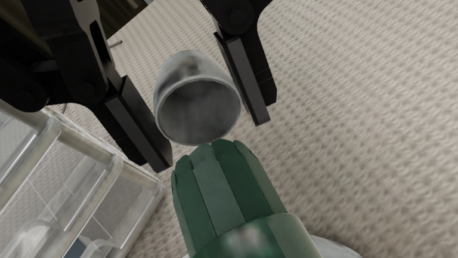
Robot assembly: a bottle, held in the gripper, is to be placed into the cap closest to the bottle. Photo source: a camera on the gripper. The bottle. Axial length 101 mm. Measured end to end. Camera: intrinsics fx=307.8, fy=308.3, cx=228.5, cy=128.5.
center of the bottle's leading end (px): (210, 165)
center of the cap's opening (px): (200, 114)
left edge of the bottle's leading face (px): (171, 181)
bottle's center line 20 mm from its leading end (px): (231, 213)
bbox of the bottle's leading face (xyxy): [170, 137, 248, 189]

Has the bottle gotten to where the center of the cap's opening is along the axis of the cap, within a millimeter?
no
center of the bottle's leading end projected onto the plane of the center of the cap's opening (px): (196, 116)

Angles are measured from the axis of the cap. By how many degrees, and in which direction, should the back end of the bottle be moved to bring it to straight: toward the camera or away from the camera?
9.8°, toward the camera

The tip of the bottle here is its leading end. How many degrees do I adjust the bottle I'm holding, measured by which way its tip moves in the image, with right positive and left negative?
5.6°

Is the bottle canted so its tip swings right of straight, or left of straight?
Left
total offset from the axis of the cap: 2.0 mm
